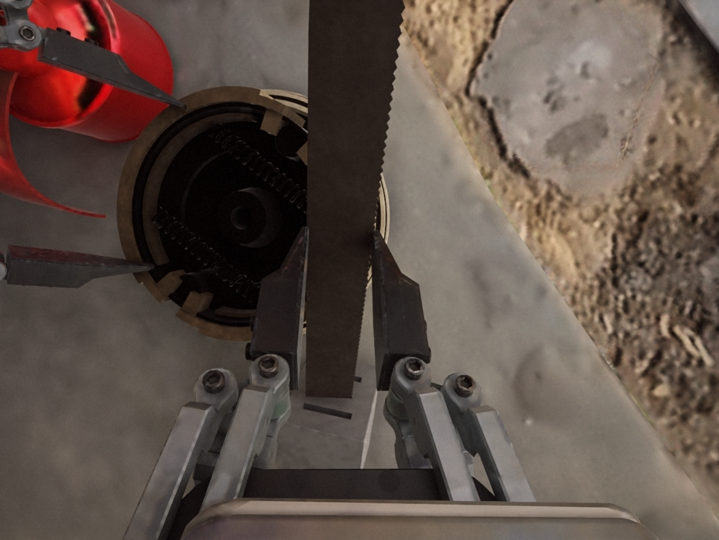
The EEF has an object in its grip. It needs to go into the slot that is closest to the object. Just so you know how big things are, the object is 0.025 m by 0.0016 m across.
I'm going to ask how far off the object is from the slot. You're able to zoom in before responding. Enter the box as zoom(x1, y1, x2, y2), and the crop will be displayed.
zoom(250, 230, 470, 450)
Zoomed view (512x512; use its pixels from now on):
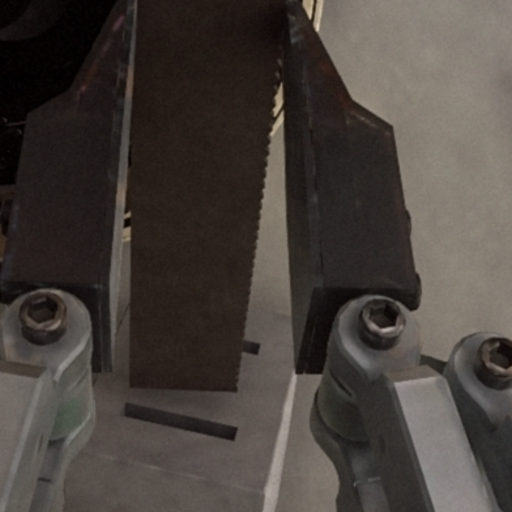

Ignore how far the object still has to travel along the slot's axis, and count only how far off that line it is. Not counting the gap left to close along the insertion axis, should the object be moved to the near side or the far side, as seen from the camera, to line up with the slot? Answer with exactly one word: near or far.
near

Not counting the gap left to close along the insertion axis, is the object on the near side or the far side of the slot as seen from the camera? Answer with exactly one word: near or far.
far

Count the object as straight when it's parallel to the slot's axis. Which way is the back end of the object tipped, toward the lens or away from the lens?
Toward the lens

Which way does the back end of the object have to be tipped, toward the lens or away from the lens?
Away from the lens

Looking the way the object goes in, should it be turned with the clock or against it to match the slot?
With it

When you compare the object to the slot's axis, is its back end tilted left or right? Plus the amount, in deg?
0°

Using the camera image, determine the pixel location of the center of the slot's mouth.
(178, 421)

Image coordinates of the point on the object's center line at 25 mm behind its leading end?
(188, 324)

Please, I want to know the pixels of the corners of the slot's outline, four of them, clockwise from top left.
(124, 402), (238, 427), (234, 441), (119, 415)

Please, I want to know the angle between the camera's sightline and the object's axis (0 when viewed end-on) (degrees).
31

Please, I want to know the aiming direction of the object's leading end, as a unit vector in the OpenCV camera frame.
[-0.09, 0.73, 0.68]

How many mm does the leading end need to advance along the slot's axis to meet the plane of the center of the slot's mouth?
8.0 mm

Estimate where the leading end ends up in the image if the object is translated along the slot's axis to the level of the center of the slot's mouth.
(181, 410)

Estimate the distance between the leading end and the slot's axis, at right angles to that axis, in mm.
3.3
